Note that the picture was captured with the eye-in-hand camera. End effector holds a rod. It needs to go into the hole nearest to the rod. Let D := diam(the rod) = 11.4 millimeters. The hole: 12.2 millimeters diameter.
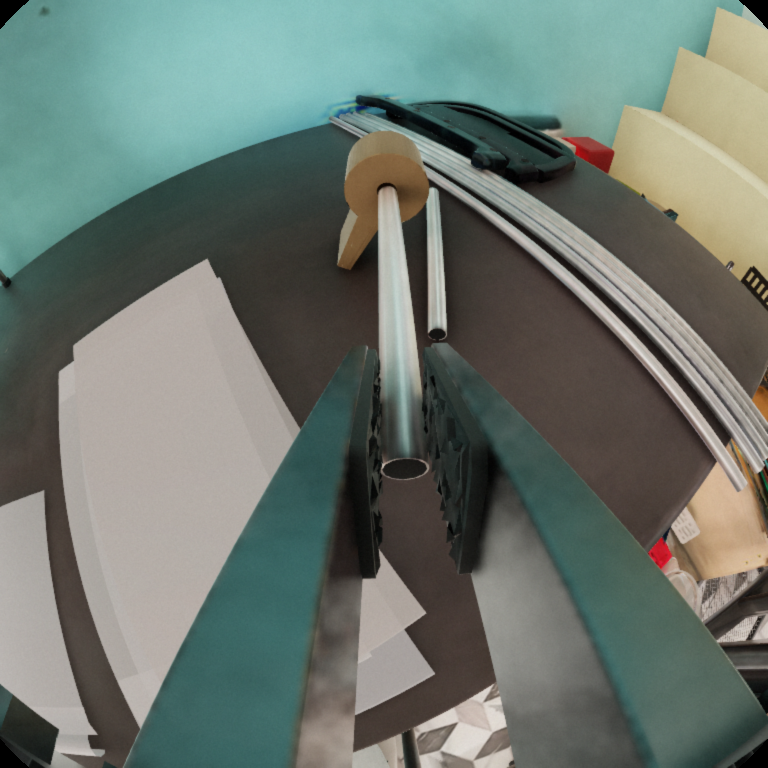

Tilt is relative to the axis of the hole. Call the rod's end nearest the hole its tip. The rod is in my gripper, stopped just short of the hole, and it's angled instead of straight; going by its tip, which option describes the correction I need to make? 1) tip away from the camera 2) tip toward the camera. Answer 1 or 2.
2

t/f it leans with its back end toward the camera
true
